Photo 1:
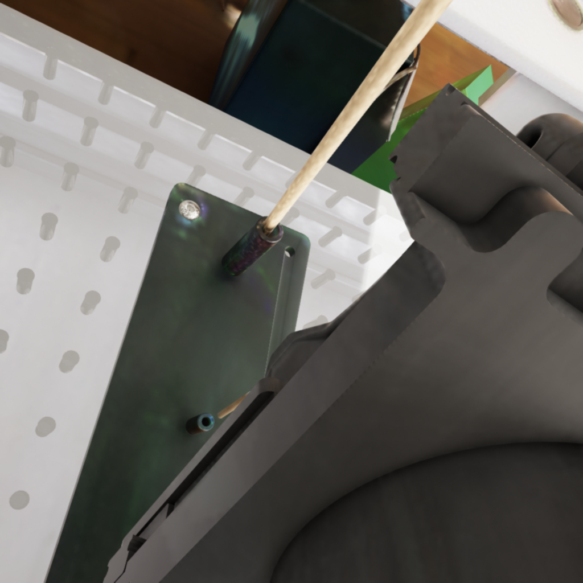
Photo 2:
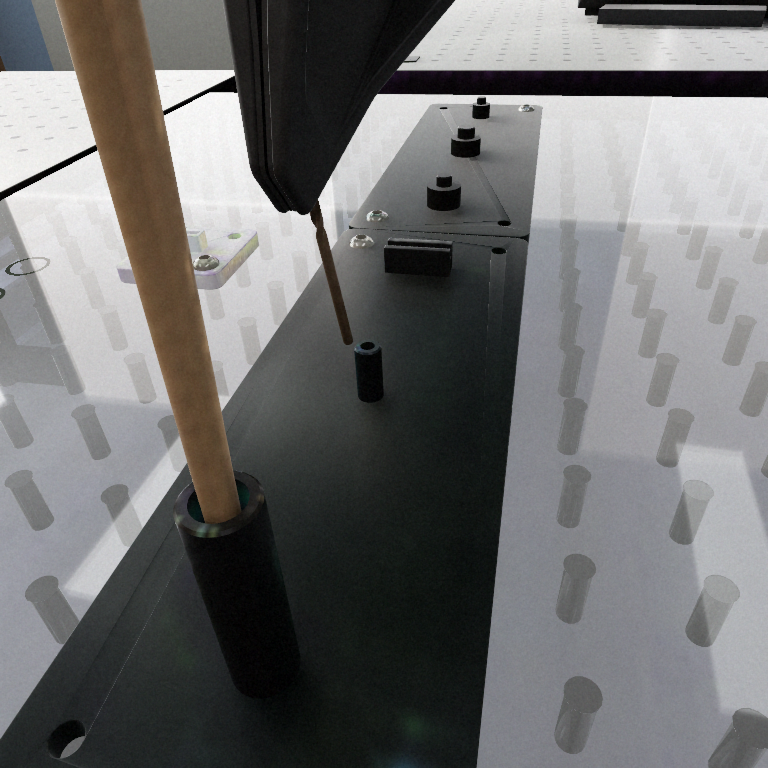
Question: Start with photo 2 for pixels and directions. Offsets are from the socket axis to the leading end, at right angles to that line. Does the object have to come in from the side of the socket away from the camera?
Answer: No
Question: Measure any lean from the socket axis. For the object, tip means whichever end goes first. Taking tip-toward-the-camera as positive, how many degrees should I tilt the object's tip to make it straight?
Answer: 9 degrees
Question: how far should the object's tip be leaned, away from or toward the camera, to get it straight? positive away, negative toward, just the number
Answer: -9°
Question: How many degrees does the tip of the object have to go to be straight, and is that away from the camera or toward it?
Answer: 9°, toward the camera
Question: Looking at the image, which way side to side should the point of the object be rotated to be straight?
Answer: Left
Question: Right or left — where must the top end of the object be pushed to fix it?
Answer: It must be pushed to the right.
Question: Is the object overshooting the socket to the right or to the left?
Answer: left
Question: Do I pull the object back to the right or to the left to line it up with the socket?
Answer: right
